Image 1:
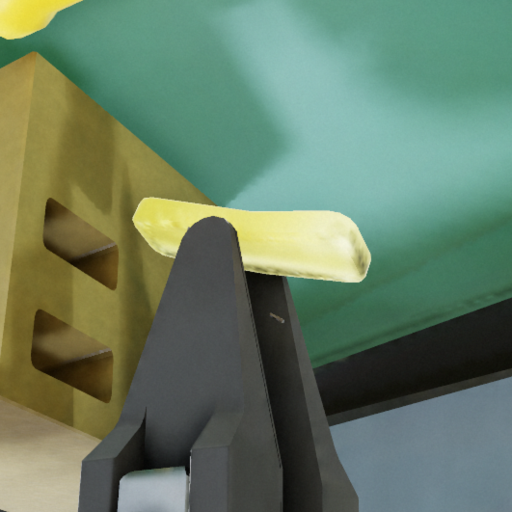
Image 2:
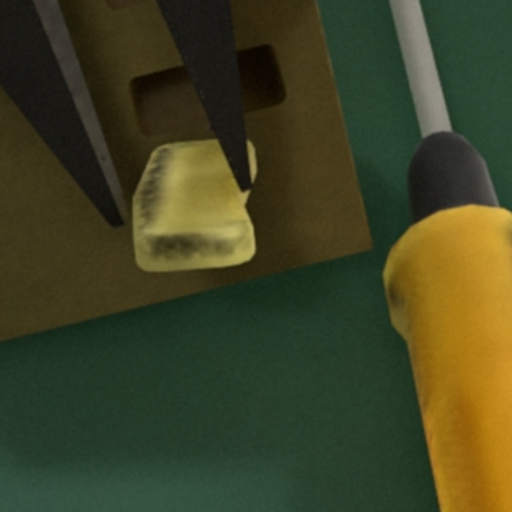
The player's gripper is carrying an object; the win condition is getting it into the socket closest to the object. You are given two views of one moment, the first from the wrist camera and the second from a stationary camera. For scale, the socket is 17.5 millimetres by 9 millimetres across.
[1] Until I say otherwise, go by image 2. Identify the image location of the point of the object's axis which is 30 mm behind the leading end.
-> x=187, y=238
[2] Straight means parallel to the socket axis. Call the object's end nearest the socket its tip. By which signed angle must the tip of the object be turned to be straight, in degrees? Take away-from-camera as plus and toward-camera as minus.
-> -22°
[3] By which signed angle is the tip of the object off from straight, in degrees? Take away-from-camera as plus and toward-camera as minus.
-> +22°
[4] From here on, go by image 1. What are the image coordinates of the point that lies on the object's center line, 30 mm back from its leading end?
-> x=326, y=249
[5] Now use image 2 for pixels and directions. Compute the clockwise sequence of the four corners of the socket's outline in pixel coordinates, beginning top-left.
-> x=125, y=79, x=274, y=41, x=289, y=102, x=141, y=139
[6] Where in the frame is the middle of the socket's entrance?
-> x=207, y=90
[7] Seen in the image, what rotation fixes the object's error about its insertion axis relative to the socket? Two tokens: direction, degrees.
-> anticlockwise 6
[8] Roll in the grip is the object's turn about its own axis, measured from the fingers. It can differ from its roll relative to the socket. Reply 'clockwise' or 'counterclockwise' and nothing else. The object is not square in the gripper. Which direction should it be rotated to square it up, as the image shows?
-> counterclockwise
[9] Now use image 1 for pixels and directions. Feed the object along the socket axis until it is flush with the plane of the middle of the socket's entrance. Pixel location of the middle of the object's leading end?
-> x=92, y=246
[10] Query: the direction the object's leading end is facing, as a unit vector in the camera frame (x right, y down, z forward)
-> [-0.83, -0.11, 0.54]
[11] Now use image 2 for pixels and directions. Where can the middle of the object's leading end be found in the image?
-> x=203, y=155
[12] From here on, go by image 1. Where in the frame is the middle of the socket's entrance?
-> x=82, y=245
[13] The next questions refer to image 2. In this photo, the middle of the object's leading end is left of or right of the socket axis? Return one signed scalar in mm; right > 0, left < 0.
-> -2.2
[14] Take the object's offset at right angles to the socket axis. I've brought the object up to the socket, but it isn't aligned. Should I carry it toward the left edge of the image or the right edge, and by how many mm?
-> The right edge, 2.2 mm
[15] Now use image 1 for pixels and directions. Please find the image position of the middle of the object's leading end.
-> x=145, y=226
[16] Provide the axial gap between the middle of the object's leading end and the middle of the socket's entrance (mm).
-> 10.4 mm
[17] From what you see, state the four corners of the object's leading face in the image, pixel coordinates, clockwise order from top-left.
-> x=135, y=196, x=166, y=234, x=156, y=255, x=124, y=218
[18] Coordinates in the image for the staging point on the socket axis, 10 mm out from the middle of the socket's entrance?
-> x=134, y=225
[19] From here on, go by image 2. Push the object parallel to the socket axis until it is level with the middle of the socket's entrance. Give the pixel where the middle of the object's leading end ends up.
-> x=190, y=101
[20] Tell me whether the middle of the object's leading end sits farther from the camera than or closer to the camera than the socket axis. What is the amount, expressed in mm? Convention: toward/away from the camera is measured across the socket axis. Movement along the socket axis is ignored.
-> Farther, 0.9 mm
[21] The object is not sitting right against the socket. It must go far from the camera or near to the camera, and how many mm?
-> Near to the camera, by 0.9 mm.
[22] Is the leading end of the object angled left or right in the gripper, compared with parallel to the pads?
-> Right
